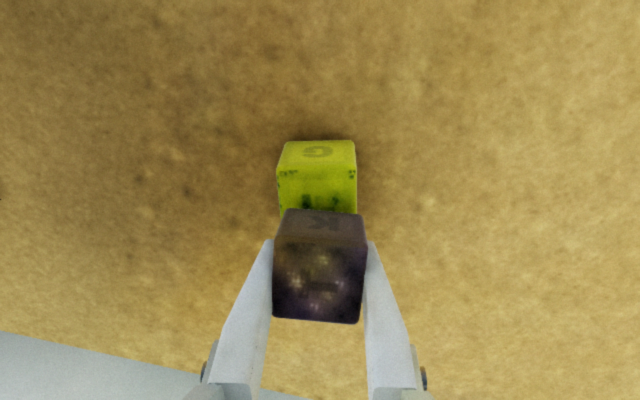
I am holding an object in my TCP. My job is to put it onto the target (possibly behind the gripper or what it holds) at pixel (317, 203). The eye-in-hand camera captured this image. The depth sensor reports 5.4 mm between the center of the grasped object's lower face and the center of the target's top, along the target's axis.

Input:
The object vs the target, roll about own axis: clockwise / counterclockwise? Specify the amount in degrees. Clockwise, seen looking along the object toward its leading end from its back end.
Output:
clockwise, 6.6°
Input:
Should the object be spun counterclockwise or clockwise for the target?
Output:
Counterclockwise
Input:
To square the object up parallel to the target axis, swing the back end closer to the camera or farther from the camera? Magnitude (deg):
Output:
farther, 10.3°
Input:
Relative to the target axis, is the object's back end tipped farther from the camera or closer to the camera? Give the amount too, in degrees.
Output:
closer, 10.3°
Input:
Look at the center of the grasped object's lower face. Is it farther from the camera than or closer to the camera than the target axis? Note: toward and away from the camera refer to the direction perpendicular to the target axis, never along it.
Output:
farther
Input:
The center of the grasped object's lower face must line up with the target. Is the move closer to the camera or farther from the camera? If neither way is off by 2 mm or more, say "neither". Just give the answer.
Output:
closer
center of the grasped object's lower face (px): (321, 245)
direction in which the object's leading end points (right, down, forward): [0.04, -0.31, 0.95]
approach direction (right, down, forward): [0.04, -0.47, 0.88]
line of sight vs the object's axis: 24.3°
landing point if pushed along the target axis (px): (321, 238)
